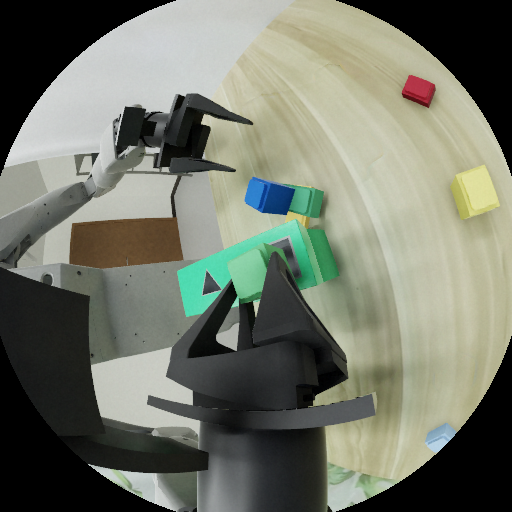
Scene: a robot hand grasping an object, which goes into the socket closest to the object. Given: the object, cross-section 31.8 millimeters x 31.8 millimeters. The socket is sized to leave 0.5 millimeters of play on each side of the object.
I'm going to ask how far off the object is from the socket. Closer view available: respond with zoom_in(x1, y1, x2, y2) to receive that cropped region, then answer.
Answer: zoom_in(230, 200, 340, 310)
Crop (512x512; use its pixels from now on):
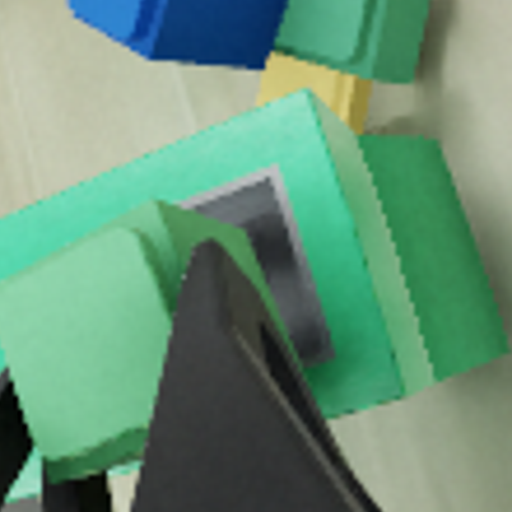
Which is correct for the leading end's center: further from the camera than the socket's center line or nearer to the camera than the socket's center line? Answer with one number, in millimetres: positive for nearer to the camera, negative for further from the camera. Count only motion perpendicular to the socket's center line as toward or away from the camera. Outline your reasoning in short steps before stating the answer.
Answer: Leading end at (201, 344), socket at (215, 291)
Gap along the axis ≈ 1.5 mm
Pushed straight in, it lands at (205, 344)
Its miss has a component of 7.8 px further from the camera
Scale that way ≈ 5.06 px/mm
Offset = 7.8 / 5.06 = 1.5 mm
Final answer: -1.5
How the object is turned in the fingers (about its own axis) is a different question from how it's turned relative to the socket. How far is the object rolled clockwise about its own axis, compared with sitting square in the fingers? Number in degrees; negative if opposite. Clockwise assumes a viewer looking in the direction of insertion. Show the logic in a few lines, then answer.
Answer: Across its leading end, its midline runs from (170, 265) to (233, 426)
Square in the fingers, that would run from (171, 265) to (233, 426)
So it's rolled about 0°
Final answer: 0
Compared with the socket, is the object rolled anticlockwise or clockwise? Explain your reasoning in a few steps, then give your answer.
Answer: Across its leading end, its midline runs from (170, 265) to (233, 426)
Matched to the socket, that would run from (179, 262) to (224, 429)
So it's rolled about 7° anticlockwise
Final answer: Anticlockwise
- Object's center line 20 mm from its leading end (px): (155, 345)
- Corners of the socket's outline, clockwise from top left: (116, 236), (270, 176), (324, 351), (160, 401)
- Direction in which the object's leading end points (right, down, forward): [0.46, 0.08, 0.88]
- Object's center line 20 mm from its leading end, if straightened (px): (154, 346)
